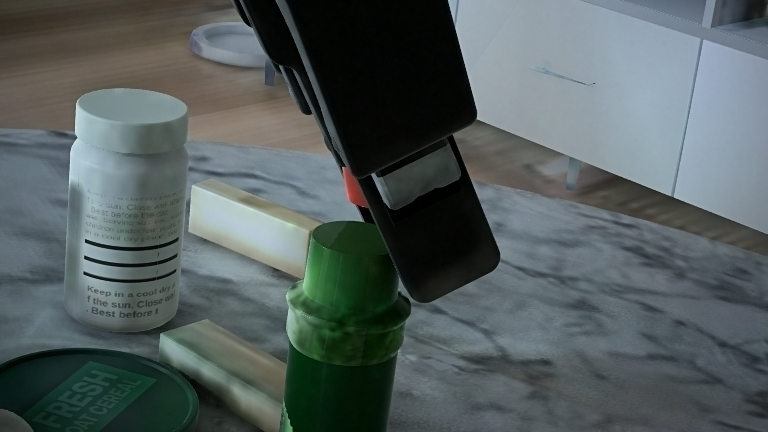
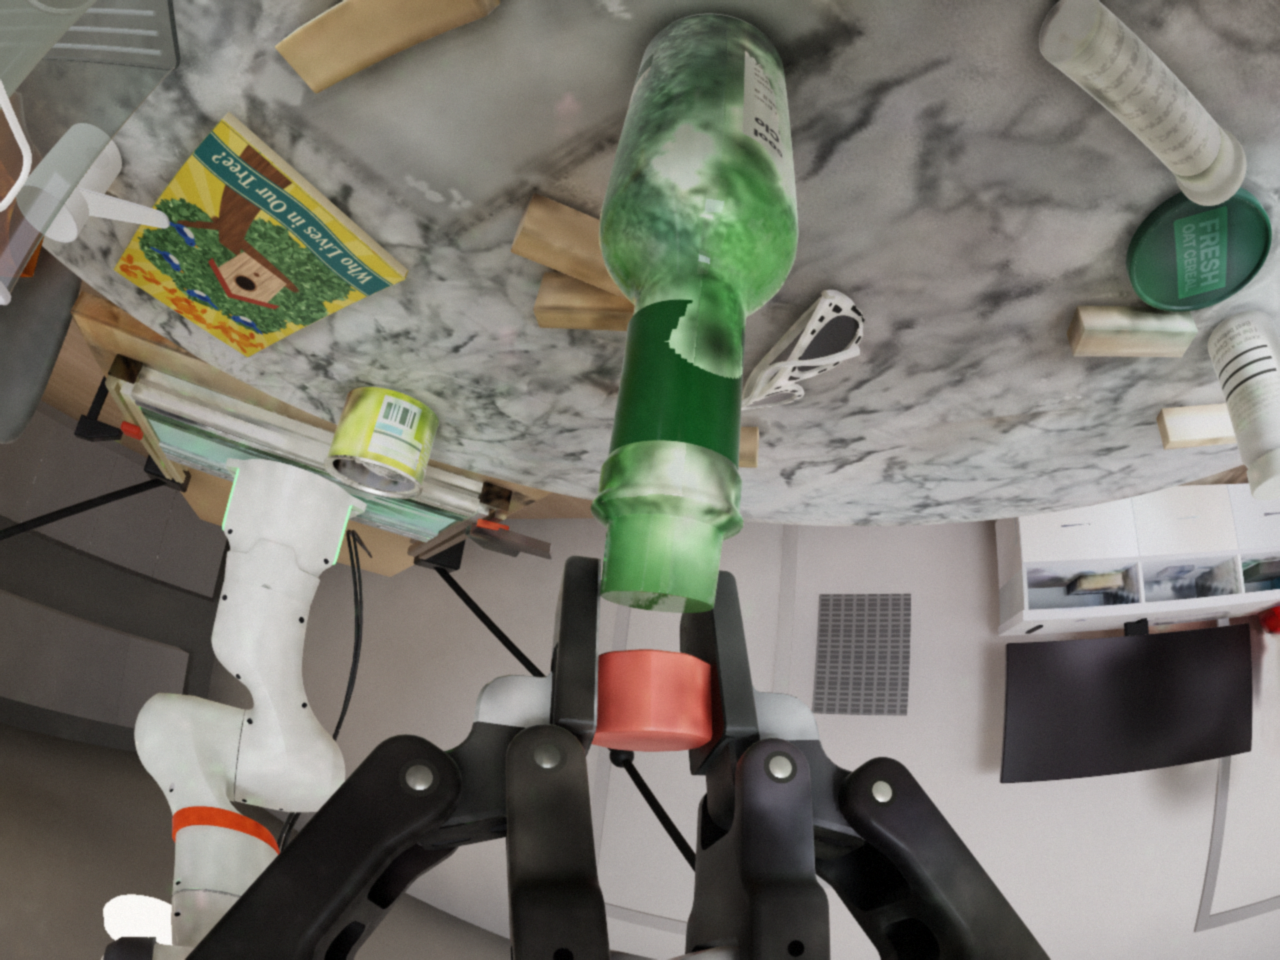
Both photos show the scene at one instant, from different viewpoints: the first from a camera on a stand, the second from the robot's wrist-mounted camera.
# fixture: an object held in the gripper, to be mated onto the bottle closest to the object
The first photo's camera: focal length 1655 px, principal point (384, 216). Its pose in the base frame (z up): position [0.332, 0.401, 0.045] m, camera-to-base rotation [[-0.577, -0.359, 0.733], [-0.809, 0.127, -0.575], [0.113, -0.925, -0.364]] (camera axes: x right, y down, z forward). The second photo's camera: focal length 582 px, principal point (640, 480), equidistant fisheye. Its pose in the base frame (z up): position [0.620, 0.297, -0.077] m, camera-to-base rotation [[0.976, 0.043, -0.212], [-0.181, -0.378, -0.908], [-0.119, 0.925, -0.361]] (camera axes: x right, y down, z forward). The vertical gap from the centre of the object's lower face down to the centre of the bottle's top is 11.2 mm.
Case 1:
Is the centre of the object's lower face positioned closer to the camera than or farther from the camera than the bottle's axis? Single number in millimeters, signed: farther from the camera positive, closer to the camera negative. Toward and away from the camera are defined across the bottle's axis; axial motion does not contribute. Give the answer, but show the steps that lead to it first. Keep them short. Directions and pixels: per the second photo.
The second photo: leading end at (647, 668), bottle at (656, 603)
The first photo: leading end at (399, 188), bottle at (357, 237)
Let g be the gap along the axis, d the offset away from the second photo's camera, and s the offset to the right in the second photo
s ≈ -0.2 mm
In the second photo it looks 12.5 mm out along the axis: 0.99 g + 0.16 d = 12.5
In the first photo it looks 7.9 mm across the axis (right is positive): 0.89 d - 0.46 s = 7.9
Solving: g = 11.2 mm, d = 8.8 mm
Answer: 8.8
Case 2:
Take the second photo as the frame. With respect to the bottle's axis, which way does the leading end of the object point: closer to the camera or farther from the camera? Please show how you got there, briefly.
If it were straight, the object would be seen about 87° from end-on
It's seen about 73° from end-on
Its back end leans 87 - 73 = 14° closer to the camera, so its leading end points farther from the camera
Answer: Farther
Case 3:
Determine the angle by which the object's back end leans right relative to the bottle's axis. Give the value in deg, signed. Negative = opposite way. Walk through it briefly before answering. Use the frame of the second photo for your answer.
Leading end at (647, 668)
10 mm back along its center line: (646, 719)
If it were straight, that would be at (641, 720)
The difference has a component of 4.6 px right
At about 5.45 px/mm, that's 4.6 / 5.45 = 0.8 mm
Its back end leans asin(0.8 / 10) = 5° that way, so its leading end points left
Answer: 5
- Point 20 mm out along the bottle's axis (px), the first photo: (367, 153)
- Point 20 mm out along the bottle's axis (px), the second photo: (643, 715)
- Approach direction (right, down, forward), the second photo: [0.12, -0.93, 0.36]
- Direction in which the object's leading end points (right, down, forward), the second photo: [0.03, -0.82, 0.58]
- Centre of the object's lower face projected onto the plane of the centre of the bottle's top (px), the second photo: (654, 610)
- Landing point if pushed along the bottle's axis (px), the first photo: (393, 235)
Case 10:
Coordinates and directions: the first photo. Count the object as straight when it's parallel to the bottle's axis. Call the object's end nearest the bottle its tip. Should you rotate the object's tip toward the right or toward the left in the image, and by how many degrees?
Toward the left, 15°
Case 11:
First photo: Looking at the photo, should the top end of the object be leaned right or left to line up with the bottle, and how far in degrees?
Right, 15°
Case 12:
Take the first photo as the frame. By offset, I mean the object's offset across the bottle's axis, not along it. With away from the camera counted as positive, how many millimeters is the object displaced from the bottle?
3.9 mm
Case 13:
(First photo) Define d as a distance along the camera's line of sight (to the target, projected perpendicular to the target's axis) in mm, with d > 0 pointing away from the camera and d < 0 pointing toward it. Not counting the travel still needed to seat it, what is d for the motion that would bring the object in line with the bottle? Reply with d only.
-3.9
